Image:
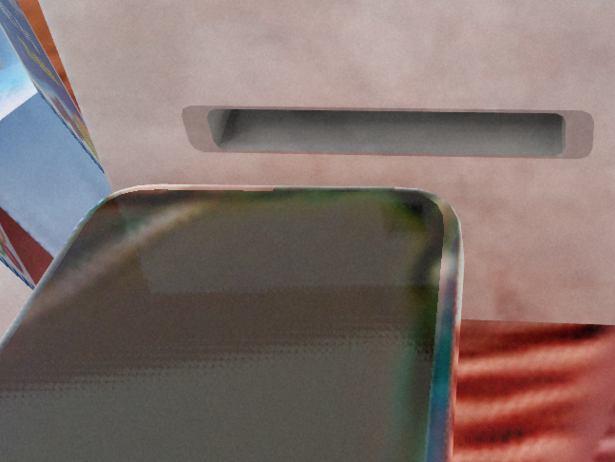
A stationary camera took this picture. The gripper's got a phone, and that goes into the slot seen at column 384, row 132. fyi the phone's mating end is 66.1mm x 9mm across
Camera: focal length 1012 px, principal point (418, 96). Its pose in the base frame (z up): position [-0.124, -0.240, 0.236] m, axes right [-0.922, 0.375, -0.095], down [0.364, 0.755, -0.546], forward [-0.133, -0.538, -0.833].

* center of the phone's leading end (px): (281, 200)
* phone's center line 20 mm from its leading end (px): (250, 288)
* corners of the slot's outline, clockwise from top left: (204, 108), (566, 113), (565, 155), (215, 149)
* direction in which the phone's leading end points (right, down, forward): [0.13, -0.60, 0.79]
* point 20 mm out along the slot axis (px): (370, 210)
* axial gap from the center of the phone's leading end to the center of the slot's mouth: 22.0 mm
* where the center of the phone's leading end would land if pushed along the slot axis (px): (304, 114)
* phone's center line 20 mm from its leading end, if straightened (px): (255, 293)

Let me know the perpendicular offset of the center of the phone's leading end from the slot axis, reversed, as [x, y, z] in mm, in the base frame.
[-12.6, 7.6, -4.1]

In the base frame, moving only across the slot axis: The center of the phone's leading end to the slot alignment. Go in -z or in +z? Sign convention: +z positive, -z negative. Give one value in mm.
-4.1

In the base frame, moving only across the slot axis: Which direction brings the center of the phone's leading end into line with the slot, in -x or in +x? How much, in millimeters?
12.6 mm -x

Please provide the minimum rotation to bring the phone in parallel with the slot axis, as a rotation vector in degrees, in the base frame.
[-3, 1, 2]

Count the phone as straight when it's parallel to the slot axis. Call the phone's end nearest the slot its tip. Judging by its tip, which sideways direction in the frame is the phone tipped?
Right

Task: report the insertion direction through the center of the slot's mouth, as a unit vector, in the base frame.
[-0.43, -0.86, -0.28]

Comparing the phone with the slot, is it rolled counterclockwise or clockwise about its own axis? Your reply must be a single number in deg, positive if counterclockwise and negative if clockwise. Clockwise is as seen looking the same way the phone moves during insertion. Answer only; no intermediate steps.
+2.6

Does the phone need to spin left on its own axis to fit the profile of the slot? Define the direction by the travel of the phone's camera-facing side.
no

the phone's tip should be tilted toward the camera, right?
yes

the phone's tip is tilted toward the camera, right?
no
